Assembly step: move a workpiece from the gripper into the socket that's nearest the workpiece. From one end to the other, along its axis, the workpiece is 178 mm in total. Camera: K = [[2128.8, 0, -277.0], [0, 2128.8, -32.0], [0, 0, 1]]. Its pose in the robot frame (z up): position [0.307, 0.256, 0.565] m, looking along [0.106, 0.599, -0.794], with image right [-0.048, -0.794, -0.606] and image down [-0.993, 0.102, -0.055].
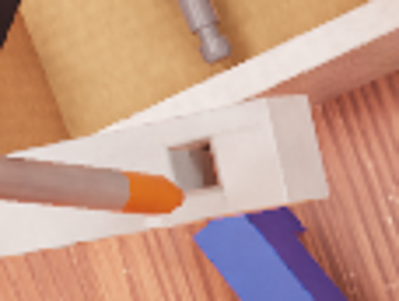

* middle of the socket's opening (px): (192, 168)
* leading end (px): (177, 197)
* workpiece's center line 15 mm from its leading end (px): (108, 190)
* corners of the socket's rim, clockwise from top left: (165, 149), (209, 139), (219, 187), (175, 196)
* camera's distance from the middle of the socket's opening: 28.7 cm
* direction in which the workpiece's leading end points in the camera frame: [0.71, 0.14, 0.69]
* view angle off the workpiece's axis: 34 degrees
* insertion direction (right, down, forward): [0.61, 0.06, 0.79]
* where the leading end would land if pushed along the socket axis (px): (191, 196)
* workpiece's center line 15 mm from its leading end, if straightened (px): (124, 201)
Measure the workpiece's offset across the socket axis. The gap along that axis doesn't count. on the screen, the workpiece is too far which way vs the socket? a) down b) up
a
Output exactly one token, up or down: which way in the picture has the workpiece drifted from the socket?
down
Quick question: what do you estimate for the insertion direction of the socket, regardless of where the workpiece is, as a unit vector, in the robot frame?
[0.00, 0.00, -1.00]
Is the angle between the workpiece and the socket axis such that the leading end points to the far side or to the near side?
near side
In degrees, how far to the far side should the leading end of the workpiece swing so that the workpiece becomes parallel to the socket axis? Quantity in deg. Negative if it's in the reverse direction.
8
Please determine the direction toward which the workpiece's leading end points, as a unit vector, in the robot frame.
[-0.10, -0.14, -0.99]
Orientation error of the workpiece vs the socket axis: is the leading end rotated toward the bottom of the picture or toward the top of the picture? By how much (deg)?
down, 6 degrees
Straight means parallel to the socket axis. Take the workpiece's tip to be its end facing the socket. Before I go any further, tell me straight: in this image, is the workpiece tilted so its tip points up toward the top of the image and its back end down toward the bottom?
No
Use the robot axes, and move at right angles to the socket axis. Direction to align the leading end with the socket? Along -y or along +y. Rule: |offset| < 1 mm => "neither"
neither
